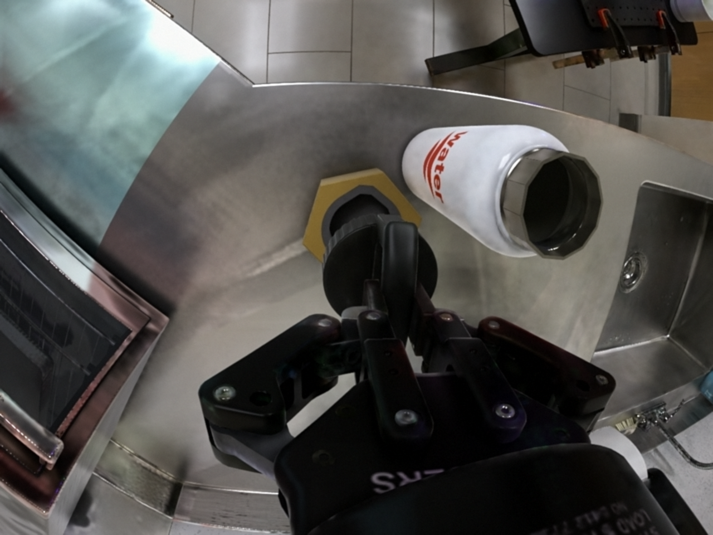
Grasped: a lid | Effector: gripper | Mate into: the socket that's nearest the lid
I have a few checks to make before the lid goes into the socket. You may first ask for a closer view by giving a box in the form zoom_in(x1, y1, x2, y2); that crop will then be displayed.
zoom_in(310, 120, 540, 350)
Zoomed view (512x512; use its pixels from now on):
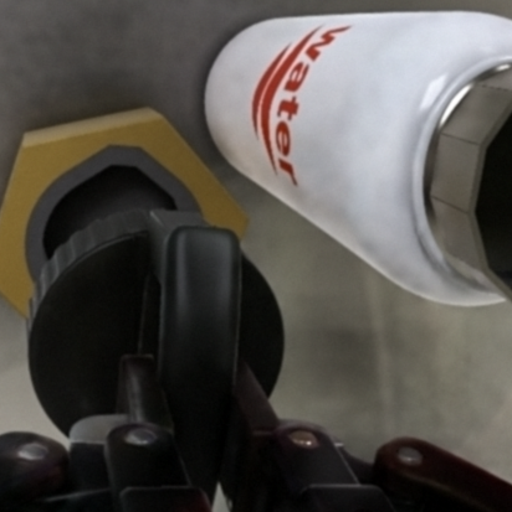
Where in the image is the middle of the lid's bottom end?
(147, 326)
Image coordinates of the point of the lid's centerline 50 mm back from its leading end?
(179, 408)
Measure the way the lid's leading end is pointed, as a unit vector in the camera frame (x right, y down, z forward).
[-0.09, -0.37, 0.93]
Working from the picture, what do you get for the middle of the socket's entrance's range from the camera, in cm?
35.5 cm
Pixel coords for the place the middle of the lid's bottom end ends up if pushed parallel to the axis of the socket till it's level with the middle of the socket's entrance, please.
(106, 213)
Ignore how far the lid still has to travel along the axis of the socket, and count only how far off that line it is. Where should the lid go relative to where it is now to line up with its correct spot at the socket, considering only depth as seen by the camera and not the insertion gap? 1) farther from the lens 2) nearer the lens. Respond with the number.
1
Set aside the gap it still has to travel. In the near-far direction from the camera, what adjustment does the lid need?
Move it farther from the camera.
